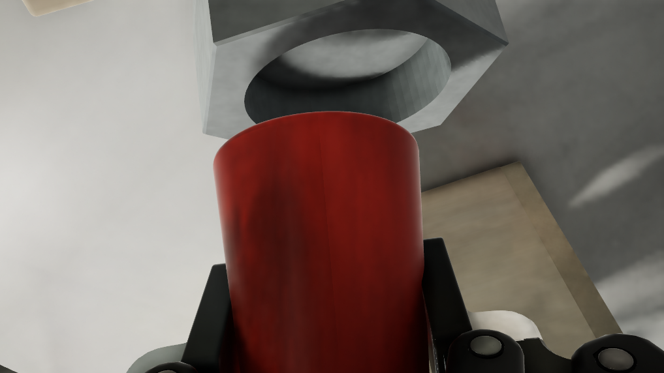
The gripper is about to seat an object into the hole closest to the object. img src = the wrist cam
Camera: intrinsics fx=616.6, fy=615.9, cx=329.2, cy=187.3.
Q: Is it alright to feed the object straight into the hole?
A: No. Tilt the object's back end 4.4 deg to the right, pivoting on its leading end. Move the object 11 mm to the right and 9 mm further from the camera. Then push it straight in.

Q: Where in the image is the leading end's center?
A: [315, 157]

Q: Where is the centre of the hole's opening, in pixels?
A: [348, 92]

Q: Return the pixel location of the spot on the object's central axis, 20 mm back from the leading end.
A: [323, 238]

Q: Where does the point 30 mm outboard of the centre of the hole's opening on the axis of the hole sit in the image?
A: [370, 200]

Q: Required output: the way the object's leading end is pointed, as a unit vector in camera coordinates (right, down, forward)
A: [-0.09, -0.93, 0.36]

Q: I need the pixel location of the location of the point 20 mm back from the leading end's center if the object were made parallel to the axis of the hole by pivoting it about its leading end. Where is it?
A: [330, 238]

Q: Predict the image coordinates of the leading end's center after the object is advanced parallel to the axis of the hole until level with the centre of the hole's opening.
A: [303, 84]
